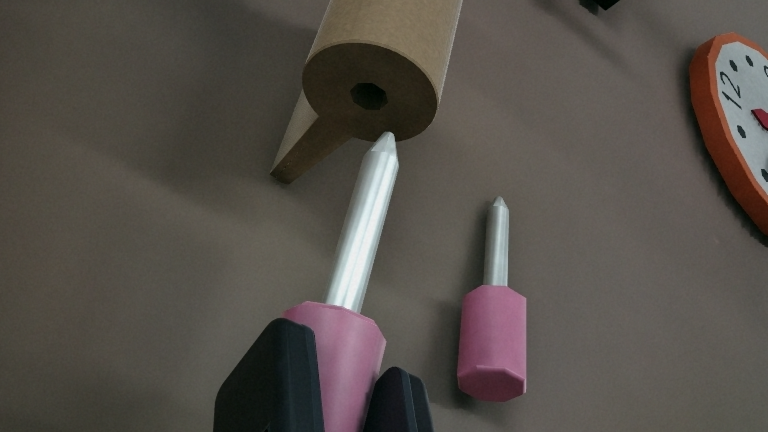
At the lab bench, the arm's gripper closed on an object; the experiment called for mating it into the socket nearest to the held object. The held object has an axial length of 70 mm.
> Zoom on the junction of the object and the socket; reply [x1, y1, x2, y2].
[320, 50, 550, 280]
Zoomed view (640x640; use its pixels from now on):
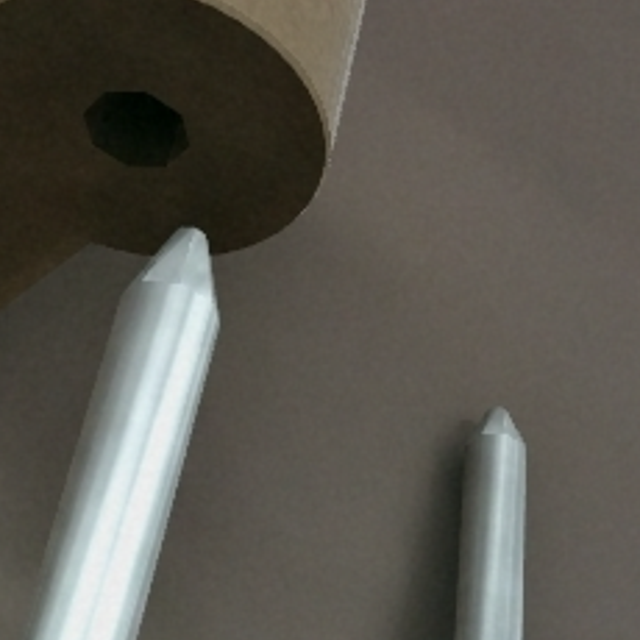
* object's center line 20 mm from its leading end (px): [128, 460]

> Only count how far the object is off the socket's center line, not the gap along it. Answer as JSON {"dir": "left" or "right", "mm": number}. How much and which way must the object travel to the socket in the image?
{"dir": "left", "mm": 6}
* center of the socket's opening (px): [136, 129]
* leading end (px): [191, 234]

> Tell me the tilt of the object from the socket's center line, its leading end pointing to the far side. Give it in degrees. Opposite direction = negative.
-6

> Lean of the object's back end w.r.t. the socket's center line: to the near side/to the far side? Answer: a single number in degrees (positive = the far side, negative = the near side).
+6
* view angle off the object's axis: 56°
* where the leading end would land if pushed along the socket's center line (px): [213, 154]
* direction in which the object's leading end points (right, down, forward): [0.23, -0.86, 0.46]

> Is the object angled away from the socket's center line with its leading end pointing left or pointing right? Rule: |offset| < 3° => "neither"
neither
